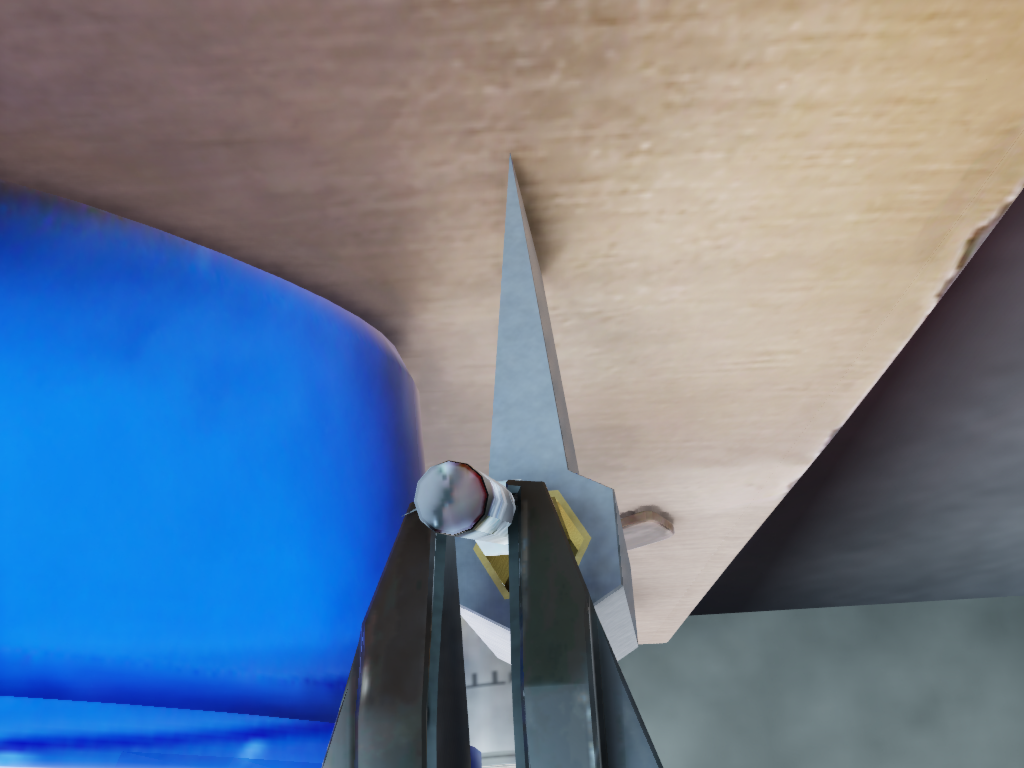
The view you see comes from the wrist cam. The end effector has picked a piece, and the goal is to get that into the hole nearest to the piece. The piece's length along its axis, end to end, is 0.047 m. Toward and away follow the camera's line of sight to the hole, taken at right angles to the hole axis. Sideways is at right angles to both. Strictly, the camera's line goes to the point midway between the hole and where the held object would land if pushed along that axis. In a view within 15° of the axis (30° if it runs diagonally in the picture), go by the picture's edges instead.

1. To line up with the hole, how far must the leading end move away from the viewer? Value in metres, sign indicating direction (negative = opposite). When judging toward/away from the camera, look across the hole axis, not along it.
-0.002
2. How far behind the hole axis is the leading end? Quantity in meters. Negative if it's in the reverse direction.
0.002
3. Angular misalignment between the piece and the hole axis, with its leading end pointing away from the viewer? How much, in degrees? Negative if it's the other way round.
15
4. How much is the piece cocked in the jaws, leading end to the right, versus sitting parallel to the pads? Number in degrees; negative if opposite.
1
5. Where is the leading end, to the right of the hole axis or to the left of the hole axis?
Left
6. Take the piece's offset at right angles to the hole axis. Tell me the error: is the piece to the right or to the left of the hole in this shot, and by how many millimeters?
To the left, 2 millimeters
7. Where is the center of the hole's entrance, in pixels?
(531, 543)
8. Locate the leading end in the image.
(506, 518)
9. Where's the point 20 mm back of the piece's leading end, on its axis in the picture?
(487, 511)
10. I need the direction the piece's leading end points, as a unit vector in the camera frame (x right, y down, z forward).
[0.11, 0.17, 0.98]
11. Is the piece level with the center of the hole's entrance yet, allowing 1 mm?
No
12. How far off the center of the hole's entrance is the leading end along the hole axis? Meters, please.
0.008 m
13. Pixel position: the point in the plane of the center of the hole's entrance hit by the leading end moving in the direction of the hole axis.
(515, 535)
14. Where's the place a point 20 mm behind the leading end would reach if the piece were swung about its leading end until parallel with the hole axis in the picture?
(480, 468)
